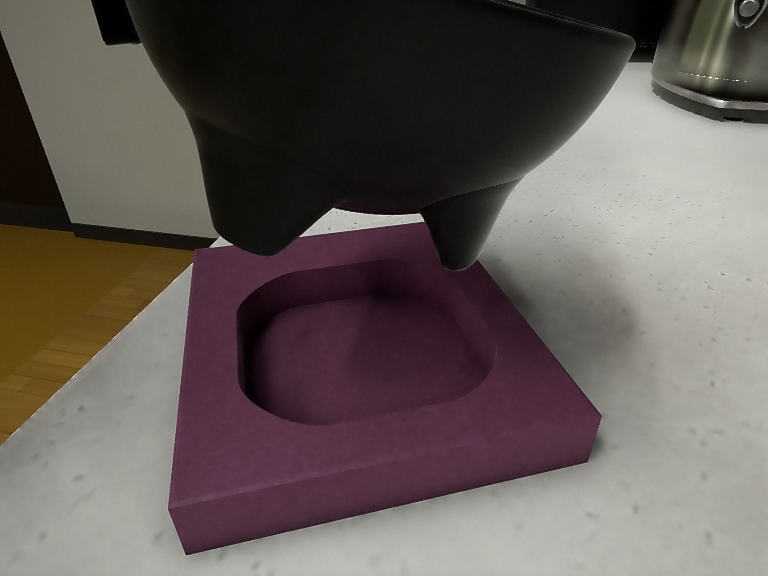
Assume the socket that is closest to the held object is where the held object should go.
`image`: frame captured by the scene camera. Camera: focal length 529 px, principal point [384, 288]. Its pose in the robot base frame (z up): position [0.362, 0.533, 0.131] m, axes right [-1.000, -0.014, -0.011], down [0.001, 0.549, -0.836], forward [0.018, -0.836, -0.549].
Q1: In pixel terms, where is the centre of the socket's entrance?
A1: [360, 325]
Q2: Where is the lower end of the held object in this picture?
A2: [340, 203]
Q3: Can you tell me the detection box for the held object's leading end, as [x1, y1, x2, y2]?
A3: [210, 144, 495, 277]
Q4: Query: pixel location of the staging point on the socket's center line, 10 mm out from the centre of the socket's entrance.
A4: [359, 301]
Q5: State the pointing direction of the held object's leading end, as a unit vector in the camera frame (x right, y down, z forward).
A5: [-0.23, 0.83, 0.51]
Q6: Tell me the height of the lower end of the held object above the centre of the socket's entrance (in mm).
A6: 44 mm
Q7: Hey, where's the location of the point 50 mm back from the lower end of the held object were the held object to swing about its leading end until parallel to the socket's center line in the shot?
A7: [329, 20]
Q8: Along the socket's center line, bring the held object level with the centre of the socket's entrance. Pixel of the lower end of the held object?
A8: [347, 320]
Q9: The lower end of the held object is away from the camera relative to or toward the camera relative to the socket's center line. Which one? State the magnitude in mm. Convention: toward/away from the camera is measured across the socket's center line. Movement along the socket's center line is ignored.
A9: Away, 3 mm
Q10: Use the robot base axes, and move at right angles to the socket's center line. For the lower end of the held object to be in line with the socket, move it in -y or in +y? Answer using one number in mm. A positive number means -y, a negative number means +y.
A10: -3
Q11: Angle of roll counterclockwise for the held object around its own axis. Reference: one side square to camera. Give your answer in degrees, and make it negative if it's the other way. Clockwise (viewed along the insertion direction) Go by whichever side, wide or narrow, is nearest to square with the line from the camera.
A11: 15
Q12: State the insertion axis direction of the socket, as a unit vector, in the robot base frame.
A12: [0.00, 0.00, -1.00]
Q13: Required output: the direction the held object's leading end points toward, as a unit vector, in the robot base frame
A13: [0.24, 0.03, -0.97]
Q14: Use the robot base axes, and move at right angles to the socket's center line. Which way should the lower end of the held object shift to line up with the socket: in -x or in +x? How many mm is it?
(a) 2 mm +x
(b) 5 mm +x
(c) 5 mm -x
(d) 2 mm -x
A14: c
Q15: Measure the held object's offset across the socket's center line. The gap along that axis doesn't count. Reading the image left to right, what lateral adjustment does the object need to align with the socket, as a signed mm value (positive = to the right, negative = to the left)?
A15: +5 mm
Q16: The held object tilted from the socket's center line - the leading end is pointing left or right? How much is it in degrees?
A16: Left, 14°
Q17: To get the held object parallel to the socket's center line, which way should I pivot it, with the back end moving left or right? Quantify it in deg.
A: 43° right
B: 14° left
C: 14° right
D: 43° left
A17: B
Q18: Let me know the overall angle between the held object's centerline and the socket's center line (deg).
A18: 14°
